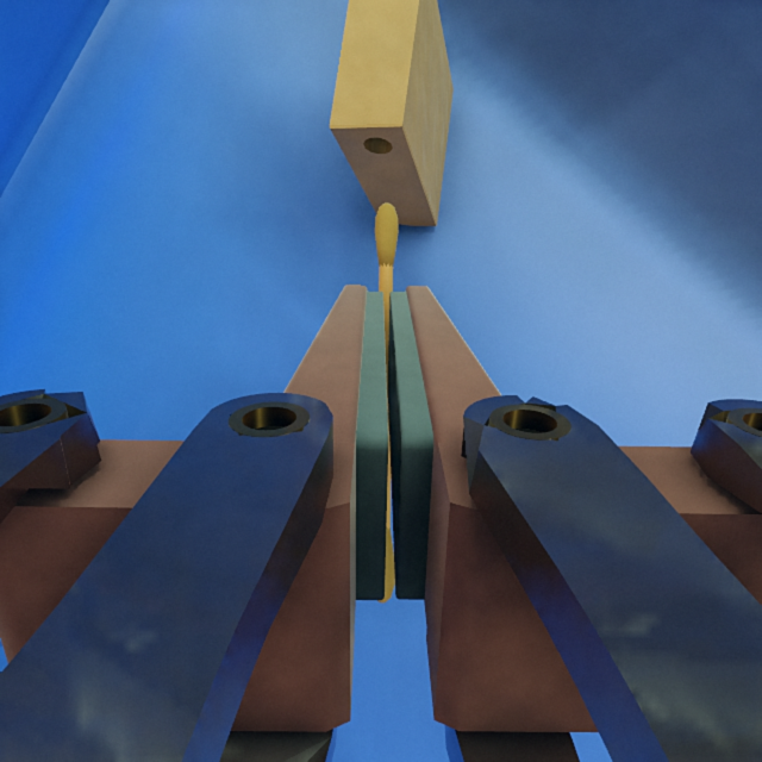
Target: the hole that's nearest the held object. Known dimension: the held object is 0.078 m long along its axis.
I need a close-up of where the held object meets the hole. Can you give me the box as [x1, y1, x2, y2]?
[270, 0, 590, 320]
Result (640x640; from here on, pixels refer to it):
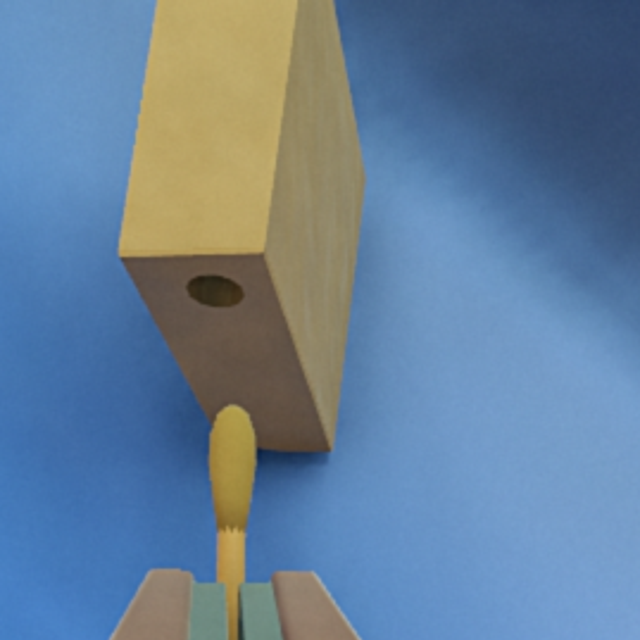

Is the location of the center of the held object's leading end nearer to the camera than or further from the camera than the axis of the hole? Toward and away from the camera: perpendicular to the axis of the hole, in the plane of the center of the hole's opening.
Nearer

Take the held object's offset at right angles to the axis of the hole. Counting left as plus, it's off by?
-3.5 mm

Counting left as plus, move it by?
3.5 mm
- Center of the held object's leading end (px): (232, 408)
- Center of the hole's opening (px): (215, 291)
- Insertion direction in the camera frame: [0.13, -0.98, 0.15]
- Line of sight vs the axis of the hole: 60°
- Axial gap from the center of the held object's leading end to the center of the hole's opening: 13.5 mm
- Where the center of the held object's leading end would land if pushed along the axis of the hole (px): (249, 287)
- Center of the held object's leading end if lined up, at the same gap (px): (198, 410)
